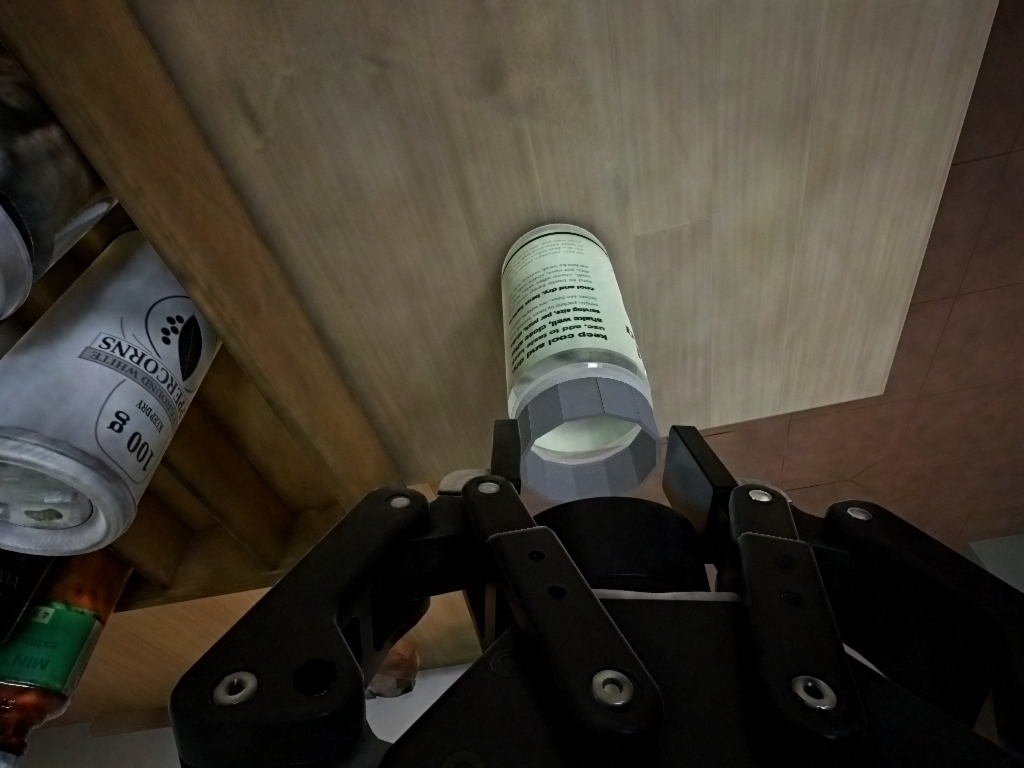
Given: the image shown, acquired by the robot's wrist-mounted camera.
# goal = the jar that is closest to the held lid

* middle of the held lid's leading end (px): (601, 550)
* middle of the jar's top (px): (590, 463)
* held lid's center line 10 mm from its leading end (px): (605, 587)
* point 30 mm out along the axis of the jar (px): (608, 554)
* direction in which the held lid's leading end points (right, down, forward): [0.01, -0.70, 0.72]
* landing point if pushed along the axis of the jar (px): (584, 463)
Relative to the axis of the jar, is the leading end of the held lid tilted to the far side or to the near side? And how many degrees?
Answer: near side, 1 degree
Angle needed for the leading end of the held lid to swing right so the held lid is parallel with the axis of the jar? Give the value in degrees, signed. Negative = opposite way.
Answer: -4
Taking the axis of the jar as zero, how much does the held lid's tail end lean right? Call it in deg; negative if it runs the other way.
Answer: -4
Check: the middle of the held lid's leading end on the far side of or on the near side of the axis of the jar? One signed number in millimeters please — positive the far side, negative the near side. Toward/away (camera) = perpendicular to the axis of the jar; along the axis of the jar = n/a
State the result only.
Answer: -0.4
